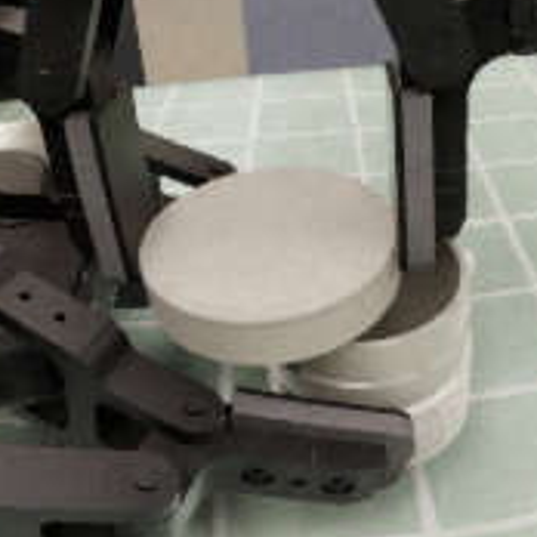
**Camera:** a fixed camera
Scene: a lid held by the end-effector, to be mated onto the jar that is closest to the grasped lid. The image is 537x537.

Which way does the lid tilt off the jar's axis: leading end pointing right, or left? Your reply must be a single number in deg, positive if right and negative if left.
1
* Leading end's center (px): [273, 275]
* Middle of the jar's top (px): [362, 270]
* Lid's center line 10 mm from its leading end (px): [266, 236]
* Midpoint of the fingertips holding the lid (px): [268, 244]
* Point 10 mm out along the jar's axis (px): [359, 232]
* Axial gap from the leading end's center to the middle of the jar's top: 1.8 mm
